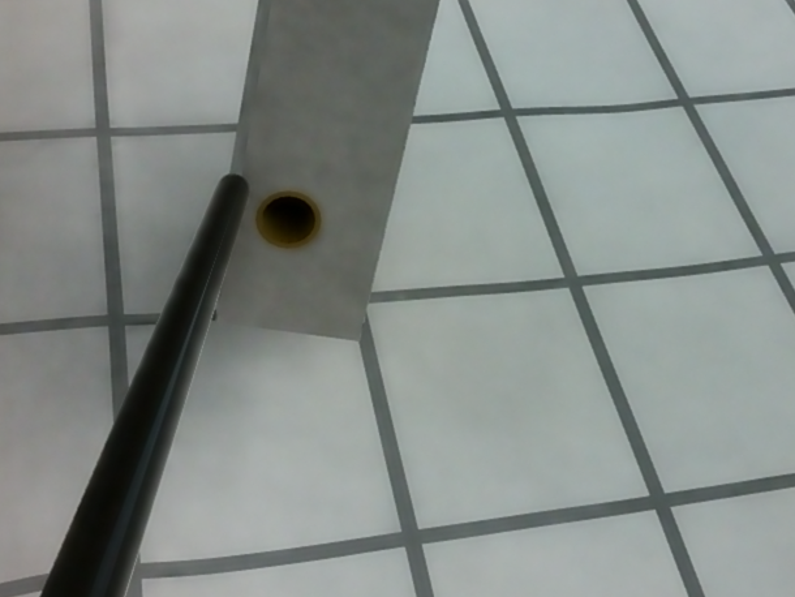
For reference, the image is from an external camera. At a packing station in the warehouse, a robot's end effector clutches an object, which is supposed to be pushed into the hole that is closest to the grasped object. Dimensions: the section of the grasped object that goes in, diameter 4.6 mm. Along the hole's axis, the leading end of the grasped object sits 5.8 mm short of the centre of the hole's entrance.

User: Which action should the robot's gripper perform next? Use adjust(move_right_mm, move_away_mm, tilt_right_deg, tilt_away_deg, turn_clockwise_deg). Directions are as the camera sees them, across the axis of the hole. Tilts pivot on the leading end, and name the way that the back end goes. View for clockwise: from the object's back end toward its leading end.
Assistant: adjust(6.8, 7.4, 7, 1, 0)

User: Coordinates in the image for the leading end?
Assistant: (234, 185)

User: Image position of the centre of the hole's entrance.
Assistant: (288, 220)

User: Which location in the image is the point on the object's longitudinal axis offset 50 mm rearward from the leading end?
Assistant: (147, 423)

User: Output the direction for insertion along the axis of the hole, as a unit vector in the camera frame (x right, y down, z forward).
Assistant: [-0.15, -0.50, 0.85]

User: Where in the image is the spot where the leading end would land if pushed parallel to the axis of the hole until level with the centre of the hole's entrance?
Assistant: (236, 166)
